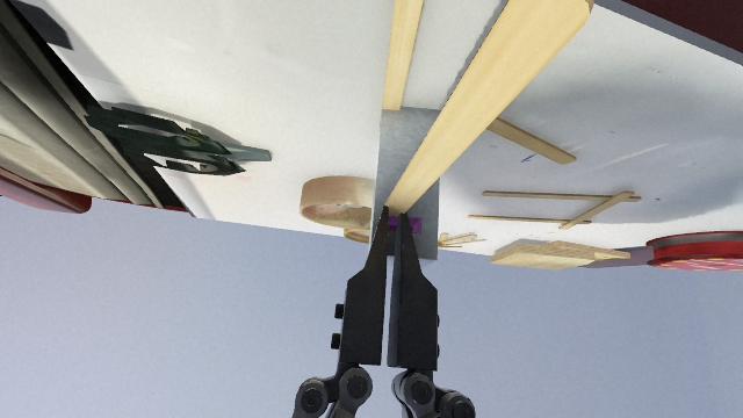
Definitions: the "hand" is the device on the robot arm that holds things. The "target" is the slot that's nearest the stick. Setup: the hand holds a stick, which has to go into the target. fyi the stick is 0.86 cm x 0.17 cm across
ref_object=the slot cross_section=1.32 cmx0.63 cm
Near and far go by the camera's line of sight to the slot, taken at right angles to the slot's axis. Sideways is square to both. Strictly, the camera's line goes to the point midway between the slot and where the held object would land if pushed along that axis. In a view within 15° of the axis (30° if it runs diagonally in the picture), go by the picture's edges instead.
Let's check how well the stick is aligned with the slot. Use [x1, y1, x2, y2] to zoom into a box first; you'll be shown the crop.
[330, 160, 450, 280]
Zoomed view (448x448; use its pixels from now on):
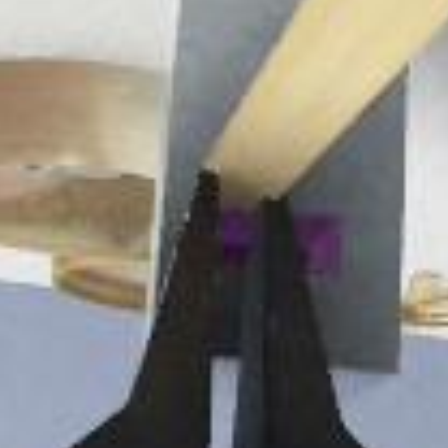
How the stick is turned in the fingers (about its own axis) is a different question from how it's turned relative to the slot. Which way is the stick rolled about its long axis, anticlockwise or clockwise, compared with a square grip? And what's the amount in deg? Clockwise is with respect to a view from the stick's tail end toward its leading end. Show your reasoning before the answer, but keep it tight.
Across its leading end, its midline runs from [198, 178] to [260, 210]
Square in the fingers, that would run from [195, 190] to [263, 199]
So it's rolled about 21° clockwise
Final answer: clockwise, 21°
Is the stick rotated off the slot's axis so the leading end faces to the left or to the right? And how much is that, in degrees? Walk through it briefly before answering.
Leading end at [229, 194]
50 mm back along its center line: [336, 53]
If it were straight, that would be at [293, 26]
The difference has a component of 50.2 px to the right
At about 13.13 px/mm, that's 50.2 / 13.13 = 3.8 mm
Its tail end leans asin(3.8 / 50) = 4° that way, so its leading end points to the left
Final answer: left, 4°
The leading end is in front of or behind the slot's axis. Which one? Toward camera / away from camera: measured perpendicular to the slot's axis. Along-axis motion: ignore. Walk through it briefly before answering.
Leading end at [229, 194], slot at [275, 239]
Gap along the axis ≈ 5.3 mm
Pushed straight in, it lands at [225, 206]
Its miss has a component of 7.8 px away from the viewer
Scale that way ≈ 8.23 px/mm
Offset = 7.8 / 8.23 = 0.9 mm
Final answer: behind
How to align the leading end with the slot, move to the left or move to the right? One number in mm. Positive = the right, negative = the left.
+7.0
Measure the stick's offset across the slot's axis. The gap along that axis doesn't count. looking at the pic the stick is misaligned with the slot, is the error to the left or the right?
to the left
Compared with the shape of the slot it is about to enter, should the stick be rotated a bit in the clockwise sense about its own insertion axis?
No
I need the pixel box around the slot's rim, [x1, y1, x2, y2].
[217, 208, 332, 270]
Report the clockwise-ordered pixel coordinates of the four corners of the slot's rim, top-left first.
[221, 208], [332, 218], [329, 270], [217, 260]
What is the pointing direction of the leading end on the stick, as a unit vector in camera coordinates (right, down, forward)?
[-0.11, 0.22, 0.97]
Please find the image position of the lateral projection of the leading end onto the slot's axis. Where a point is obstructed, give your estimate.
[281, 229]
